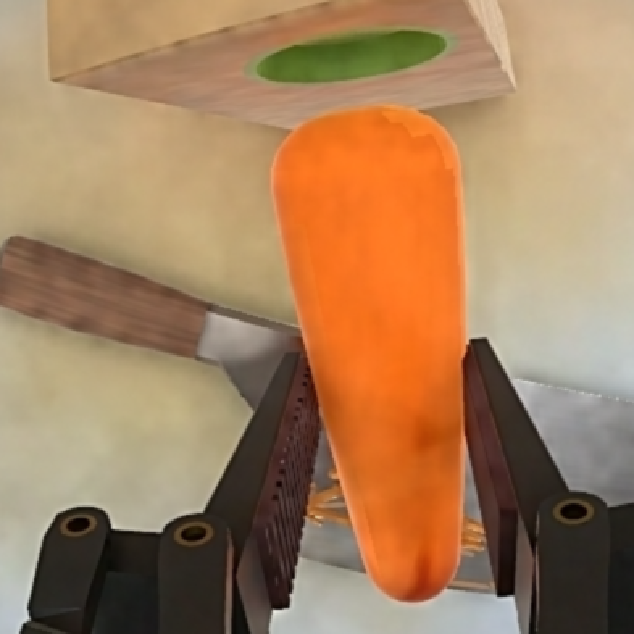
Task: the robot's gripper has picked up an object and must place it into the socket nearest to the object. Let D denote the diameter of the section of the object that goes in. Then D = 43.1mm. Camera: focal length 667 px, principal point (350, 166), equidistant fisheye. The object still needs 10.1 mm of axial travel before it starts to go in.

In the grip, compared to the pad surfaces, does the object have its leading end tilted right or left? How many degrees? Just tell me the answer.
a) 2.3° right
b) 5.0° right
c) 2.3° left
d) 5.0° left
c
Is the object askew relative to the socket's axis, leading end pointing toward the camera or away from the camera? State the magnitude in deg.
Toward, 8.3°
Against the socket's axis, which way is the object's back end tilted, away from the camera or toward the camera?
Away
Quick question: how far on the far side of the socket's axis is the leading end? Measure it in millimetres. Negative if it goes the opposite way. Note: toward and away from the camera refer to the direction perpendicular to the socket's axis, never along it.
+8.7
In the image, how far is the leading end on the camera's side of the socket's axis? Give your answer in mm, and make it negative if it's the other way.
-8.7
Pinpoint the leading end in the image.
(357, 108)
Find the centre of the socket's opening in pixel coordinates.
(351, 59)
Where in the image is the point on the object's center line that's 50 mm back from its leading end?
(382, 309)
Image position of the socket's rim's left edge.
(256, 73)
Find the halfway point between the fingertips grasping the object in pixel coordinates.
(388, 389)
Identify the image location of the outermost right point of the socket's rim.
(446, 46)
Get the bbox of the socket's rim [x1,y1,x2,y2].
[255, 29, 447, 83]
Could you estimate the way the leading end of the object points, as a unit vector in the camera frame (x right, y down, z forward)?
[-0.13, -0.99, -0.07]
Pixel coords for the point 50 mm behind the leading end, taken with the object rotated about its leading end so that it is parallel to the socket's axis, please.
(386, 315)
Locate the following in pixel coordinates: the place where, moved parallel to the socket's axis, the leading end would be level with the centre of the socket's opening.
(351, 67)
